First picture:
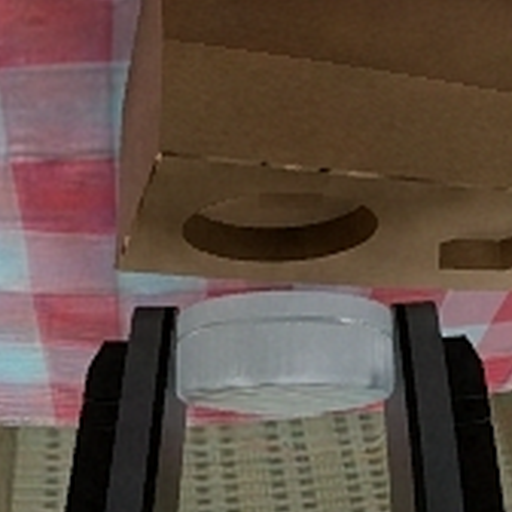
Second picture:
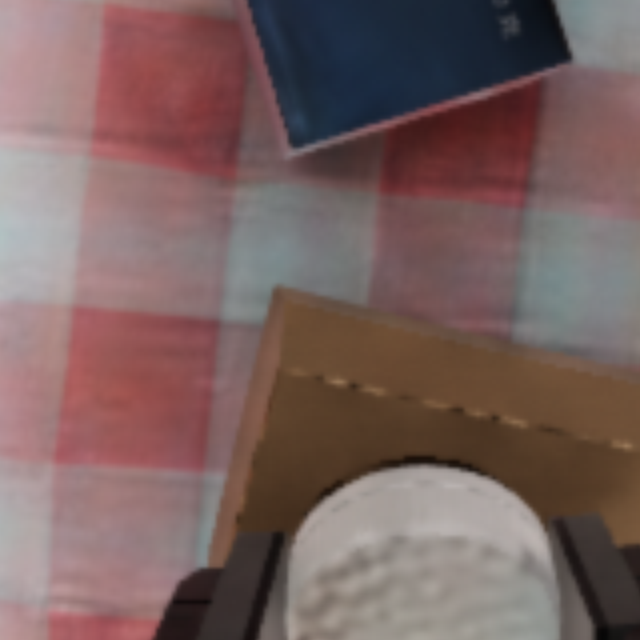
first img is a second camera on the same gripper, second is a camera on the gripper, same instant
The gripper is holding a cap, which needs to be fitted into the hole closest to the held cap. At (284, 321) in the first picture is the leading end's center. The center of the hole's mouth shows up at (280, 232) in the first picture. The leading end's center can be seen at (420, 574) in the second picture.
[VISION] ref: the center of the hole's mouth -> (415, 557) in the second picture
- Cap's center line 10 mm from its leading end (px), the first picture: (285, 380)
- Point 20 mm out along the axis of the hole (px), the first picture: (283, 333)
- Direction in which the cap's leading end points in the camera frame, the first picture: [0.04, -0.88, 0.48]
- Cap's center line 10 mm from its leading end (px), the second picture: (423, 621)
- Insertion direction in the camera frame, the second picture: [-0.04, -0.37, 0.93]
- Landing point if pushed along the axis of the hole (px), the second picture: (413, 485)
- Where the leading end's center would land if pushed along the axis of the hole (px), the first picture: (280, 204)
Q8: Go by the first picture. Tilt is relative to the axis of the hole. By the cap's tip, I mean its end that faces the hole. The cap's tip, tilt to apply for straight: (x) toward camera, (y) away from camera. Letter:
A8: x
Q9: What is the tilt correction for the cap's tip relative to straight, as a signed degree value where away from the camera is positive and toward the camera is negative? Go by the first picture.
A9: -1.8°
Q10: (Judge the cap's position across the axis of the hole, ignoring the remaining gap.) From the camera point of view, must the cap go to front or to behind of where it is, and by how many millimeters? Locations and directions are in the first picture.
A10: To behind, 14.0 mm
